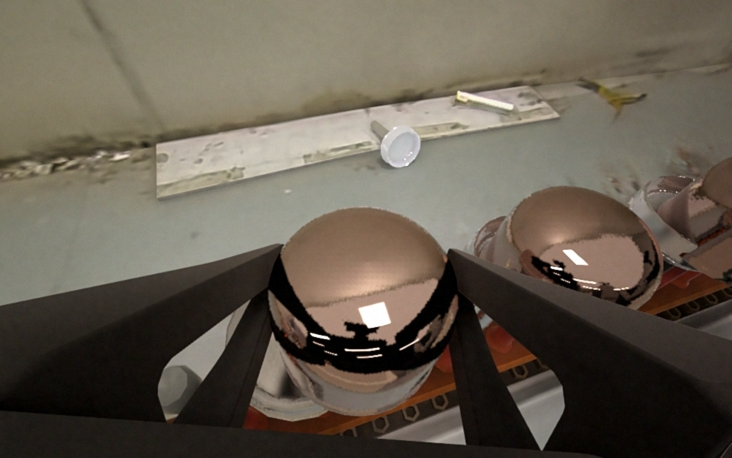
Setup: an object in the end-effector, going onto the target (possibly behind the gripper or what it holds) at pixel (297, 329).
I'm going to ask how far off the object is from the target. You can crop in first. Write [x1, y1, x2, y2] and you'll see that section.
[130, 8, 580, 458]
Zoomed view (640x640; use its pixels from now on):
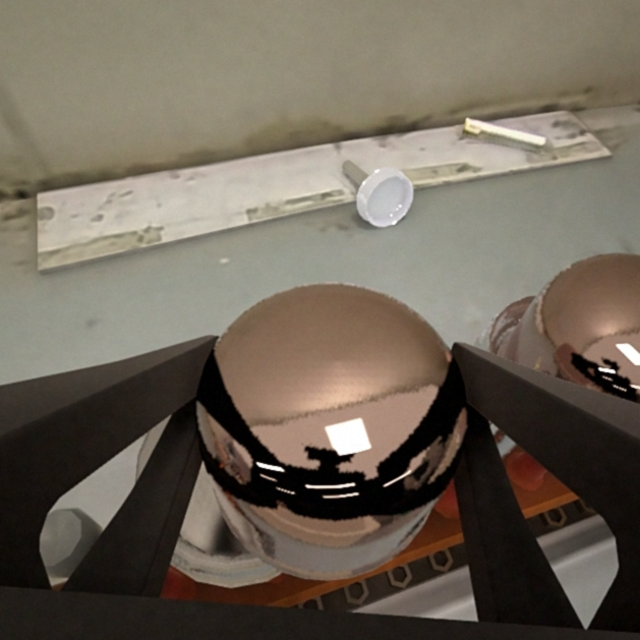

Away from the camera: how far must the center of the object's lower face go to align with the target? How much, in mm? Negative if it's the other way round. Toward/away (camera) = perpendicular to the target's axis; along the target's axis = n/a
+4

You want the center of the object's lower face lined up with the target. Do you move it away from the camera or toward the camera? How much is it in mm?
Away, 4 mm

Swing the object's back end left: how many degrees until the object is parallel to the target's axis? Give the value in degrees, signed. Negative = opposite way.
+1

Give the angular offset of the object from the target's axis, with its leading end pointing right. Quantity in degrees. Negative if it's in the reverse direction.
-1

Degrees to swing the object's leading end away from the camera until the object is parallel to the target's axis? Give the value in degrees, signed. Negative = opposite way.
+1
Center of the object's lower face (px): x=326, y=452
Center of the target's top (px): x=238, y=456
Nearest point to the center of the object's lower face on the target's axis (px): x=236, y=450
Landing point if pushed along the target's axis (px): x=325, y=458
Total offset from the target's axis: 22 mm
